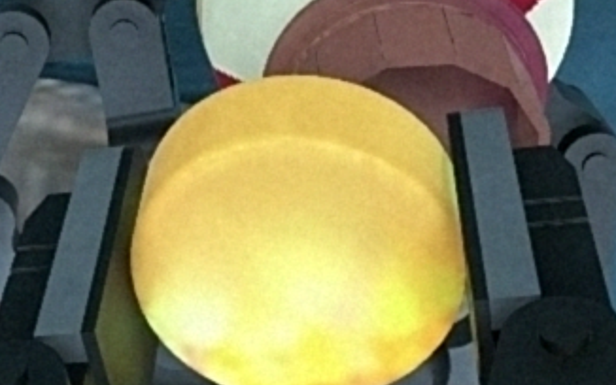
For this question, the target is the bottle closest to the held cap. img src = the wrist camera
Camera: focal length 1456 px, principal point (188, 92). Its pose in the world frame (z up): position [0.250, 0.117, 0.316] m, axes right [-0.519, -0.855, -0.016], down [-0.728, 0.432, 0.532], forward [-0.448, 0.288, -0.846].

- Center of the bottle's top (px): (418, 169)
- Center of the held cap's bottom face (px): (303, 199)
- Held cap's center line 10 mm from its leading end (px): (301, 248)
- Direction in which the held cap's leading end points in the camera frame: [0.09, -0.52, 0.85]
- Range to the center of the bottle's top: 18.5 cm
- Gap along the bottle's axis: 3.7 mm
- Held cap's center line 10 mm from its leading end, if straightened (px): (307, 249)
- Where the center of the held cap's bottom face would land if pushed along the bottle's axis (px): (301, 181)
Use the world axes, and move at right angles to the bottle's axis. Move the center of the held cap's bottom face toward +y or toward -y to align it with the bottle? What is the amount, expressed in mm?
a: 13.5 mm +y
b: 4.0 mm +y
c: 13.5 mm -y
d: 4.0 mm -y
c
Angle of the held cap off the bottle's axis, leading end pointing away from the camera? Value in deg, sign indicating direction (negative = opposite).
2
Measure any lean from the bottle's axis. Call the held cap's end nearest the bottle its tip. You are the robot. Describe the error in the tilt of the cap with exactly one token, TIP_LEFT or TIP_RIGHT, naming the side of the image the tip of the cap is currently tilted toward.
TIP_RIGHT
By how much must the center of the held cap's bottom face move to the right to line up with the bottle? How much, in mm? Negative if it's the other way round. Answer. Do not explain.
14.7
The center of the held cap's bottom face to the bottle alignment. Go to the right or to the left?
Right
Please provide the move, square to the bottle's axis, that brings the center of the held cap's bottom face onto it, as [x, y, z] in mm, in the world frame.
[-5.7, -13.5, 0.0]
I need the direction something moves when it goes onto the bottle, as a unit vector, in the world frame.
[0.00, 0.00, -1.00]
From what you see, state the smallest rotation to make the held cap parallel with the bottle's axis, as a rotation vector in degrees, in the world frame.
[3, -3, 0]
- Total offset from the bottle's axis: 14.7 mm
